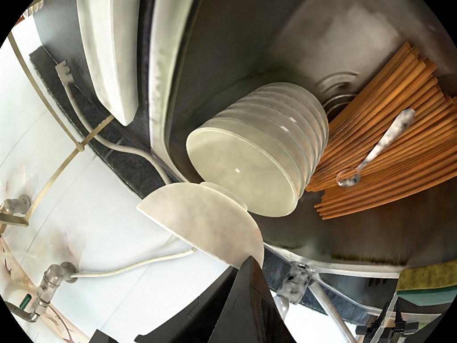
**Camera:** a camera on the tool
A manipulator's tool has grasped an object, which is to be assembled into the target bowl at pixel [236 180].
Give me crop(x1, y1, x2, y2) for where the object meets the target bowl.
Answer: crop(160, 100, 350, 290)
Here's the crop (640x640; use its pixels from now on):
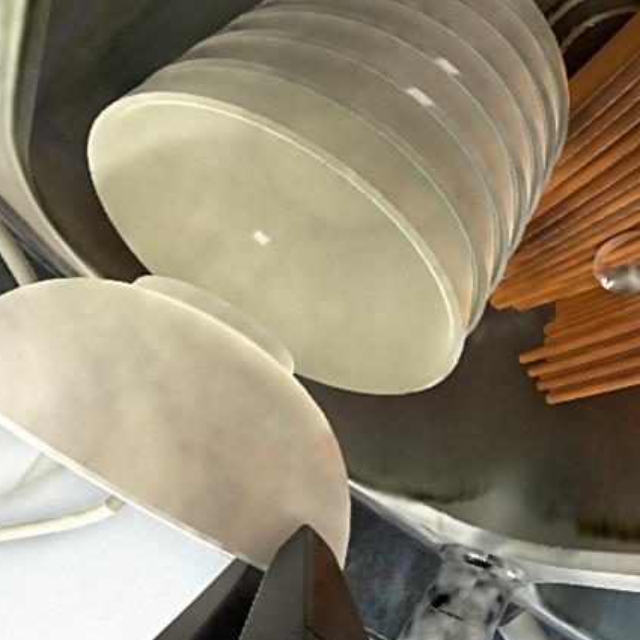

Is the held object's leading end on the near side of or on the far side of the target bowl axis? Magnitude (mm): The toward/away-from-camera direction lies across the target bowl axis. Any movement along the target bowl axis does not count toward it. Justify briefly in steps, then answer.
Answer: Leading end at (211, 330), target bowl at (255, 270)
Gap along the axis ≈ 17.8 mm
Pushed straight in, it lands at (246, 281)
Its miss has a component of 14.9 px to the far side
Scale that way ≈ 1.53 px/mm
Offset = 14.9 / 1.53 = 9.7 mm
=> Far side, 9.7 mm

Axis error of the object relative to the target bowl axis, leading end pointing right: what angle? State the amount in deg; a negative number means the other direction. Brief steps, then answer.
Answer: Leading end at (211, 330)
50 mm back along its center line: (118, 492)
If it were straight, that would be at (102, 482)
The difference has a component of 18.7 px right
At about 4.01 px/mm, that's 18.7 / 4.01 = 4.7 mm
Its back end leans asin(4.7 / 50) = 5° that way, so its leading end points left
=> -5
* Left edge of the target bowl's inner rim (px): (93, 156)
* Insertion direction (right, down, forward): [0.54, -0.72, 0.45]
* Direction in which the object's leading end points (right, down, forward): [0.46, -0.77, 0.45]
